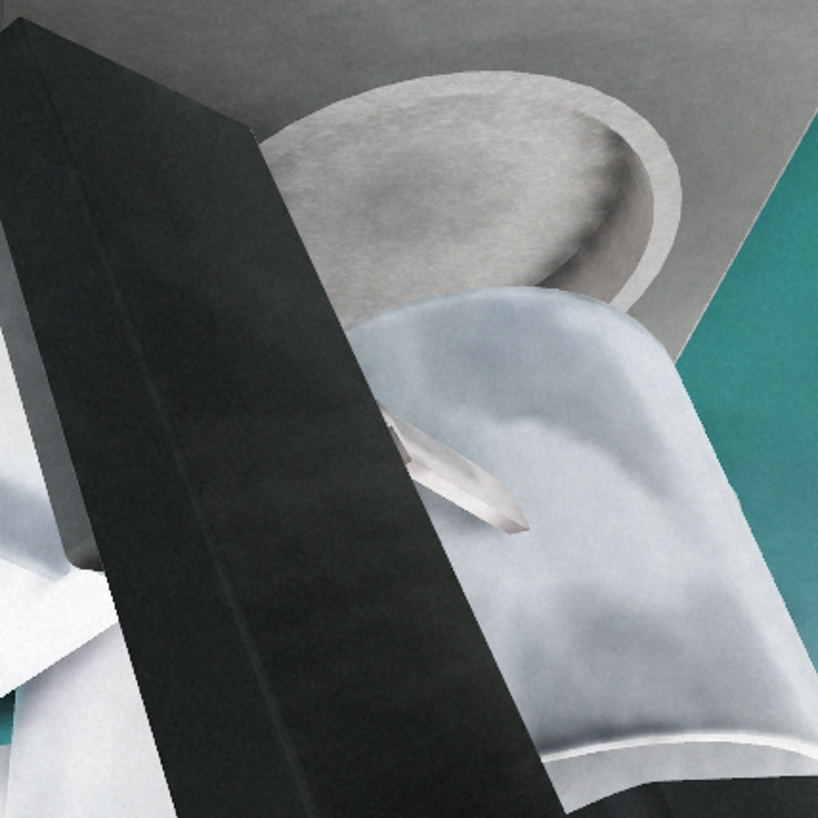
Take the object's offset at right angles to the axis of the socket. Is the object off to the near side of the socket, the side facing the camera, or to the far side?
far
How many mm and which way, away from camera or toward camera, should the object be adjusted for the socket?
3.6 mm toward the camera.
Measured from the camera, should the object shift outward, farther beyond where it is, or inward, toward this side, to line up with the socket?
Inward
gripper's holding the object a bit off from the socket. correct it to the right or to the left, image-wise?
to the right
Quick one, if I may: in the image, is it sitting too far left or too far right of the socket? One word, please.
left
